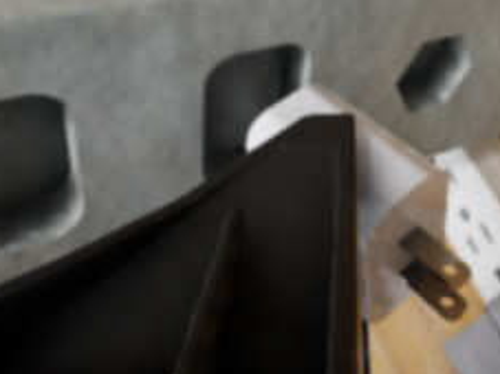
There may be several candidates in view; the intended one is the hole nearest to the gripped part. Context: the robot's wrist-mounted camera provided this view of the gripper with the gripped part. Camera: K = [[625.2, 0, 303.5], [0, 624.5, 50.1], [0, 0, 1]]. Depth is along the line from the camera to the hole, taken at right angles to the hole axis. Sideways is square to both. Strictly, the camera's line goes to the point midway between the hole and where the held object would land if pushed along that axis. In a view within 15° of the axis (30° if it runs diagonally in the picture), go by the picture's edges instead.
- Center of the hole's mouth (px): (256, 119)
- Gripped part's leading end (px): (293, 154)
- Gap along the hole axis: 16.1 mm
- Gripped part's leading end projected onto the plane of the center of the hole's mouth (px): (267, 120)
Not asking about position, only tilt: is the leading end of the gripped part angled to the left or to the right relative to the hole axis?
Left
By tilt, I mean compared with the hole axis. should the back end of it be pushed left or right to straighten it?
left
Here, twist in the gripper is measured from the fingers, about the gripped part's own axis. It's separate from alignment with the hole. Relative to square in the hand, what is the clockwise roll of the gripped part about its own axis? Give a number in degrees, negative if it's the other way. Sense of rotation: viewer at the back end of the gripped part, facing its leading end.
+1
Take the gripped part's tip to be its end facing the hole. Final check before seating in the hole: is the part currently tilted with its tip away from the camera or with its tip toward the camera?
It is tilted with its tip 5° toward the camera.
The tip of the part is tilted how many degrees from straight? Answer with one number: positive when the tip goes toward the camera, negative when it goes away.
+5°
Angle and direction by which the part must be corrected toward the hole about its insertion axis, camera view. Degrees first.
13° clockwise
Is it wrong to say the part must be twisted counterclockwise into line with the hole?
Yes
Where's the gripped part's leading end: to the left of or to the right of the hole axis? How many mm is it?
2.3 mm right
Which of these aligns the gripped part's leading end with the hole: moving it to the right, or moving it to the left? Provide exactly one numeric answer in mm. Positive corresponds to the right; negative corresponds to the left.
-2.3
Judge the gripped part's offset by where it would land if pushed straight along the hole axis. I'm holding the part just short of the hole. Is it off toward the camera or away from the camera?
It's off away from the camera.
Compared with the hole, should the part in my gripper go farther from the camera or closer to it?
It should go closer to the camera.
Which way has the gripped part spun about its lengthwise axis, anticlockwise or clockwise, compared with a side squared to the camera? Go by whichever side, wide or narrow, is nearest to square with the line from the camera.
Clockwise
